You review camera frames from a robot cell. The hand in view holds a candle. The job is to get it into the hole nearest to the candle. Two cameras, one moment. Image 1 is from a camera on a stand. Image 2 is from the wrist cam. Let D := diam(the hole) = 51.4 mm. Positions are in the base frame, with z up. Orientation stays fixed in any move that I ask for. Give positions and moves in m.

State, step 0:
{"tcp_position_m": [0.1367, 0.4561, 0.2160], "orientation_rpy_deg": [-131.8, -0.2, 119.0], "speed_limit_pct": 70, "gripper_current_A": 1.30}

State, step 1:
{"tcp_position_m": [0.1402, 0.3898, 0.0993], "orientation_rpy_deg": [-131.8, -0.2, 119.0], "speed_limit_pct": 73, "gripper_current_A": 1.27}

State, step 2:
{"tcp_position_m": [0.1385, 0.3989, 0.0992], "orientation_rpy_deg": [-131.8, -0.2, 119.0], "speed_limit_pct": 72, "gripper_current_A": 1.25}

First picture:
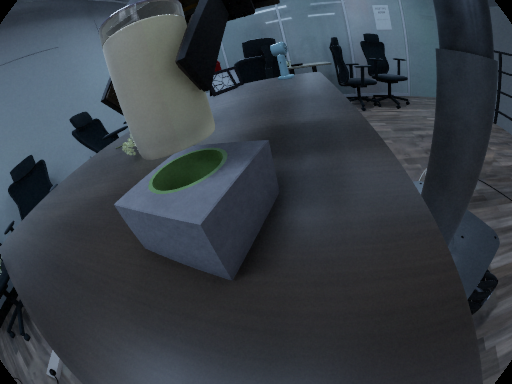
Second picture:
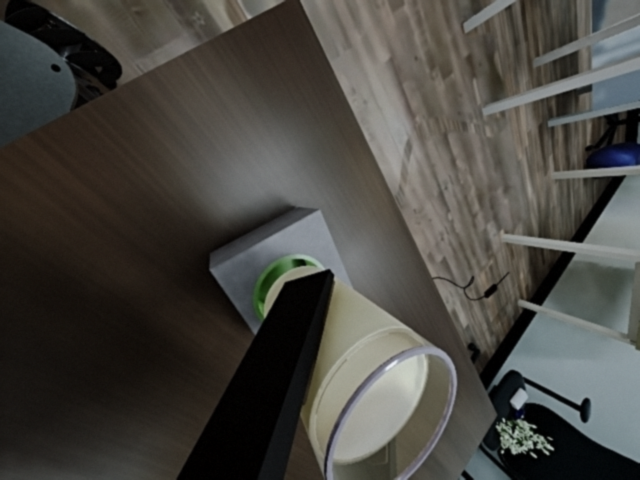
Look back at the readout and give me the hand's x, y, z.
[0.1385, 0.3989, 0.0992]
